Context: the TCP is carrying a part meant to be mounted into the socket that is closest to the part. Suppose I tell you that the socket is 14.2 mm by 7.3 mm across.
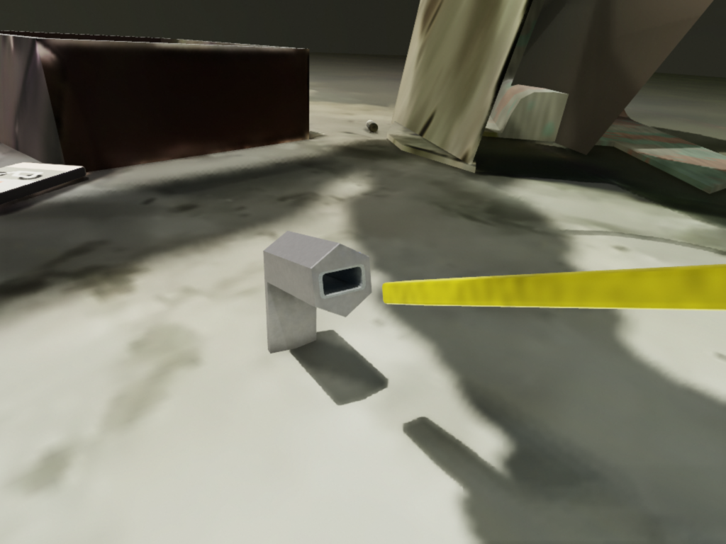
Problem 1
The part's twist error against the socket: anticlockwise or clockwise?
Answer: The twist error is clockwise.
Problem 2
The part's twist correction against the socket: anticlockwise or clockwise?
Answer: The twist correction is anticlockwise.
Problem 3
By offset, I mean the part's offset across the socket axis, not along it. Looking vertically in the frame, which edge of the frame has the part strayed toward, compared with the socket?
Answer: The top edge
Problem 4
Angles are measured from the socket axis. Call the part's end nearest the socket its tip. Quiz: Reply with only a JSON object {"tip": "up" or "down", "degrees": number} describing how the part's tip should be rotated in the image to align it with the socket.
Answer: {"tip": "up", "degrees": 11}
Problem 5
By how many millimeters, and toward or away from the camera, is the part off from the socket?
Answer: 5.0 mm away from the camera.
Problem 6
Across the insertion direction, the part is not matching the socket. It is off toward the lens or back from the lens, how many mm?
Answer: Back from the lens, 5.0 mm.
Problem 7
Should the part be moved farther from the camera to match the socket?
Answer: No
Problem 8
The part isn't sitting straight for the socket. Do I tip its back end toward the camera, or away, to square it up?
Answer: Away
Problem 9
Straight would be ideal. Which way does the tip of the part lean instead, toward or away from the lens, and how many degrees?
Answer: Away from the lens, 5°
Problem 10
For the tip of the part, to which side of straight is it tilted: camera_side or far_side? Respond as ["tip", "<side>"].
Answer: ["tip", "far_side"]
